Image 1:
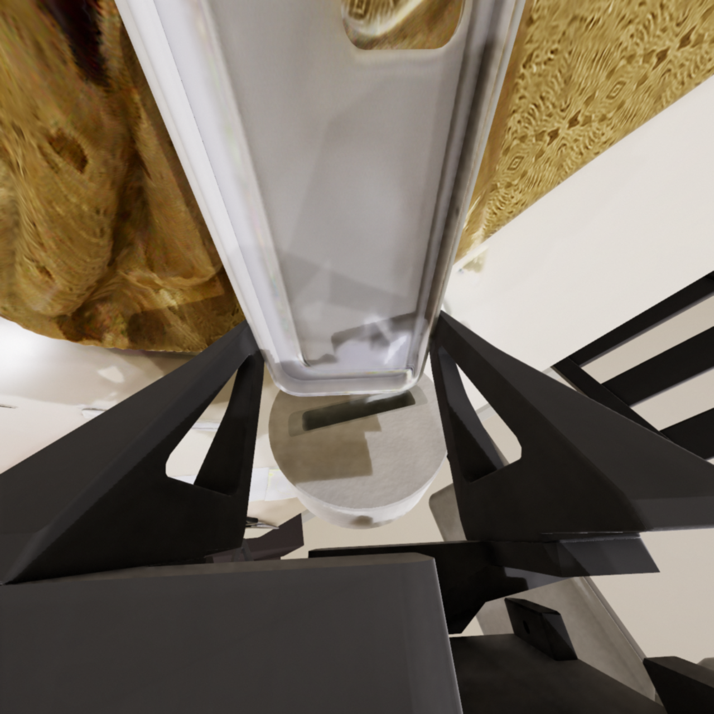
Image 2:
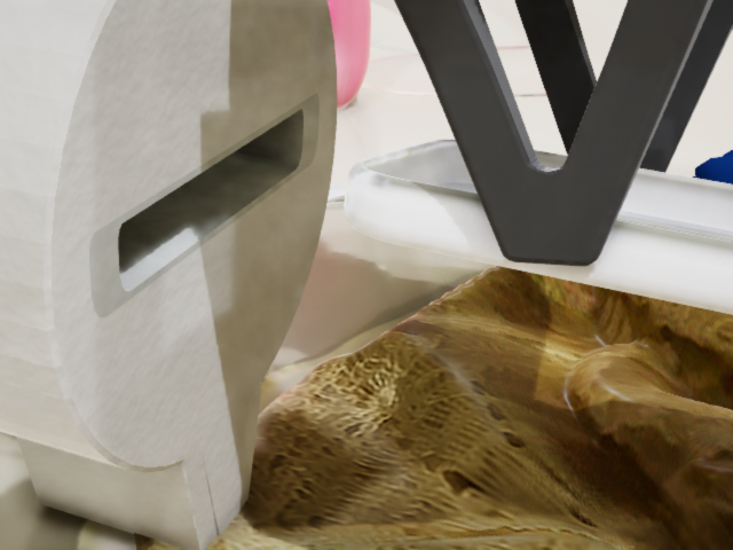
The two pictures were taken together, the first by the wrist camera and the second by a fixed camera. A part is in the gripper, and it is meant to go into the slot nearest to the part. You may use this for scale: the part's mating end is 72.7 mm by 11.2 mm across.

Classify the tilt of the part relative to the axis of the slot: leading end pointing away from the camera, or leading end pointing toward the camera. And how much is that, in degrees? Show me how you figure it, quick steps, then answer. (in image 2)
If it were straight, the part would be seen about 71° from end-on
It's seen about 72° from end-on
Its rear end leans 72 - 71 = 1° away from the camera, so its leading end points toward the camera
Answer: toward, 1 deg
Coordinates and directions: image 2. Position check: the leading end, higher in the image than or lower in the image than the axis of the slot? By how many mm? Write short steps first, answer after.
Leading end at (391, 175), slot at (223, 191)
Gap along the axis ≈ 32.9 mm
Pushed straight in, it lands at (242, 146)
Its miss has a component of 47.1 px up in the image
Scale that way ≈ 4.94 px/mm
Offset = 47.1 / 4.94 = 9.5 mm
Answer: higher, 9.5 mm
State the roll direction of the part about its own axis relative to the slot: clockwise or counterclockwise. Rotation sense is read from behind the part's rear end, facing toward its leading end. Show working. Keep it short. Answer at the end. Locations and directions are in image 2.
Across its leading end, its midline runs from (387, 201) to (395, 148)
Matched to the slot, that would run from (390, 200) to (393, 149)
So it's rolled about 13° clockwise
Answer: clockwise
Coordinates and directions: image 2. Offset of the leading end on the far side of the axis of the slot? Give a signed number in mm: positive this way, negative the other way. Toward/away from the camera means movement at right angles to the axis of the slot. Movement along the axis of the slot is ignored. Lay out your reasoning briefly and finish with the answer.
Image 2: leading end at (391, 175), slot at (223, 191)
Image 1: leading end at (349, 388), slot at (359, 408)
Let g be the gap along the axis, d the offset away from image 2's camera, and s the offset downward in image 2
s ≈ -9.5 mm
In image 2 it looks 31.3 mm out along the axis: 0.89 g + 0.45 d + 0.01 s = 31.3
In image 1 it looks -5.7 mm across the axis (right is positive): -0.99 d + 0.12 s = -5.7
Solving: g = 32.9 mm, d = 4.6 mm
Answer: 4.6
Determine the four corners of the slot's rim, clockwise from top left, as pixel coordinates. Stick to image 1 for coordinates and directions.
(300, 412), (408, 388), (416, 403), (303, 431)
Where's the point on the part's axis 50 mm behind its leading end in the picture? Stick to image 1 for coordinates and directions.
(344, 307)
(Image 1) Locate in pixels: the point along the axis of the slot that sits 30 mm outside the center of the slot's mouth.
(360, 378)
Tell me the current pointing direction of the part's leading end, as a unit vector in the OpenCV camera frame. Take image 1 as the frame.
[0.01, 0.71, 0.70]
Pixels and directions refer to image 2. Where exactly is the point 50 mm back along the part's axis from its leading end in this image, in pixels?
(648, 223)
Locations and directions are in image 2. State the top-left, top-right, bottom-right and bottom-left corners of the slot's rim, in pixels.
(117, 226), (303, 107), (302, 164), (121, 297)
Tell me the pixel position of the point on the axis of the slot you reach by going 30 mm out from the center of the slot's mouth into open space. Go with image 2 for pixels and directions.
(360, 219)
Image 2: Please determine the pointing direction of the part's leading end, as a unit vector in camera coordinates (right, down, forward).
[-0.93, -0.20, 0.31]
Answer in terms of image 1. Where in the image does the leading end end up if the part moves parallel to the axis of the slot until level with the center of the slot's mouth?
(350, 420)
